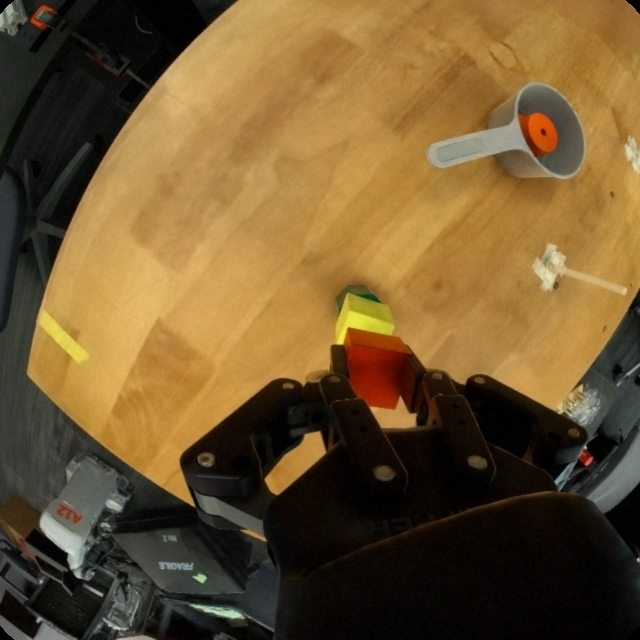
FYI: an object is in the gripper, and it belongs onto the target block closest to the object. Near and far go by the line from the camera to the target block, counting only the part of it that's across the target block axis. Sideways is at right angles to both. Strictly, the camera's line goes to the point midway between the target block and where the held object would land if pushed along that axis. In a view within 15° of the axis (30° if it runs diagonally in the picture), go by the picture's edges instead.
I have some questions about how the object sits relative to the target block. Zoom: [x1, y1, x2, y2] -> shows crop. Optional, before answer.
[300, 290, 410, 400]
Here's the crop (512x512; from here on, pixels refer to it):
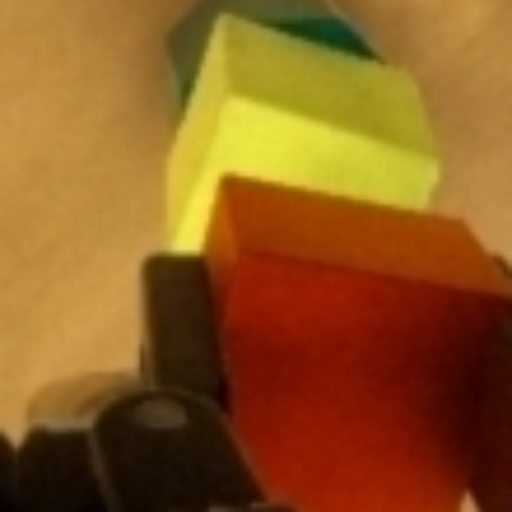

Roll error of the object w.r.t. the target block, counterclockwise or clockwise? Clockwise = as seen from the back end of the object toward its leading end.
counterclockwise

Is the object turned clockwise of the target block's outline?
No.

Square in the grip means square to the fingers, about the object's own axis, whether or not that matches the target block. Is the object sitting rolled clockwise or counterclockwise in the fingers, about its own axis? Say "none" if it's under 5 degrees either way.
clockwise

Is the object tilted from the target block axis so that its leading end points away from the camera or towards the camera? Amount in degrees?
1 degree away
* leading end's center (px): (315, 313)
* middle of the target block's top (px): (305, 215)
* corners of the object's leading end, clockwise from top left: (218, 168), (471, 219), (400, 443), (159, 402)
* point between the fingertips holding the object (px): (320, 327)
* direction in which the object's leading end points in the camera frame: [-0.02, -0.28, 0.96]
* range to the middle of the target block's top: 20.7 cm
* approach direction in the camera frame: [-0.02, -0.30, 0.95]
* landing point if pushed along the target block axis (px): (279, 223)
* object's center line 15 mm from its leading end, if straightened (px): (336, 366)
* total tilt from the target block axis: 1 degree
